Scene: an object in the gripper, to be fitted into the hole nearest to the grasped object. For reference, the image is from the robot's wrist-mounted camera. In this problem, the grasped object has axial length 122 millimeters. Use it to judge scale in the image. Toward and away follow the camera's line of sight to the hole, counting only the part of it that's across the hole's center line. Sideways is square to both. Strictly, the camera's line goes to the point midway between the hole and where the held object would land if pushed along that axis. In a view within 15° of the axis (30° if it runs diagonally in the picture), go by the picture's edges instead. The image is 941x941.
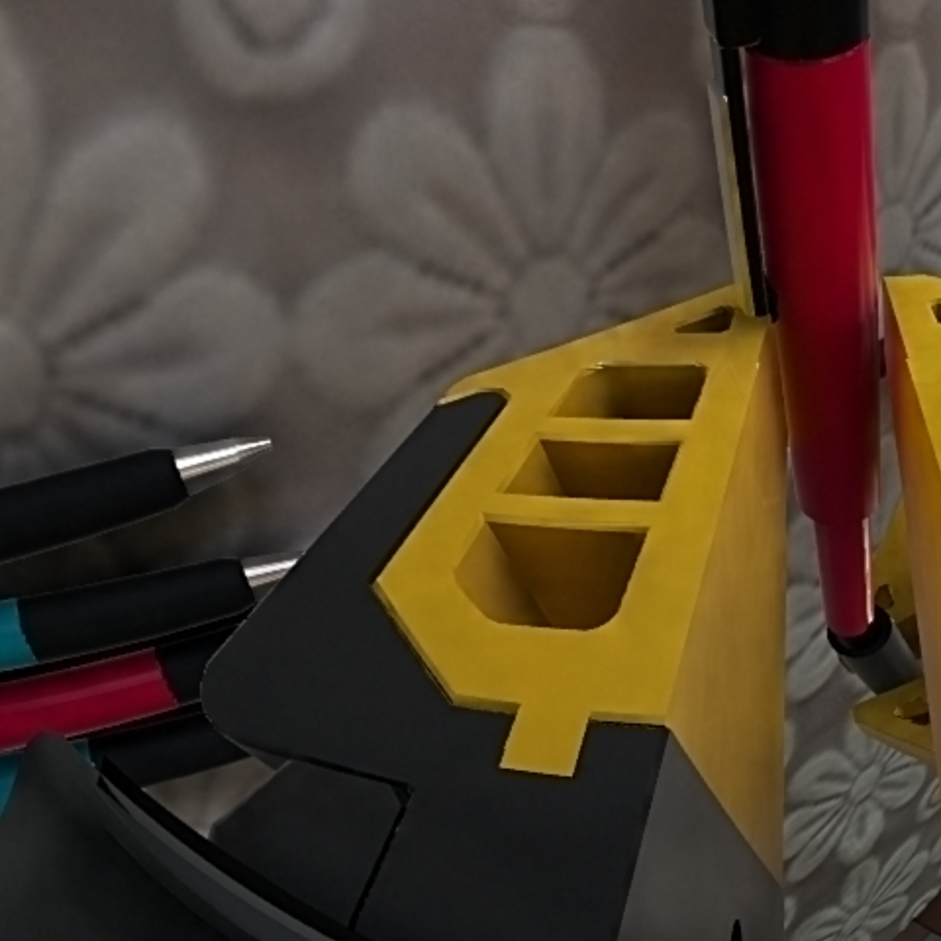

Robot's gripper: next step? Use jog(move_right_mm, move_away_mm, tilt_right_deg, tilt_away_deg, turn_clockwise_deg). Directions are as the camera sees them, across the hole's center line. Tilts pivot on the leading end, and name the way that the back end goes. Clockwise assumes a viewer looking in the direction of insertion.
jog(0.0, 0.0, -13, 1, 0)
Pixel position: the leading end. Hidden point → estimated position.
x=849, y=615
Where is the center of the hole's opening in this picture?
x=858, y=629
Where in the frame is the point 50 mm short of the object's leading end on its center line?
x=832, y=419
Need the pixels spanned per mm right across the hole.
6.2
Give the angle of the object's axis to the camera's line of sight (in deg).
27°
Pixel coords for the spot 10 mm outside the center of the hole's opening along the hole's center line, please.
x=843, y=607
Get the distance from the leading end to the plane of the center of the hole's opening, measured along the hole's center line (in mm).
6.3 mm
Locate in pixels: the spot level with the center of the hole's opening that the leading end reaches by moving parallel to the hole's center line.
x=858, y=629
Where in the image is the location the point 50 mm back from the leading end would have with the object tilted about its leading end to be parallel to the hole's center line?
x=741, y=457
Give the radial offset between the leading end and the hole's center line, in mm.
0.0 mm
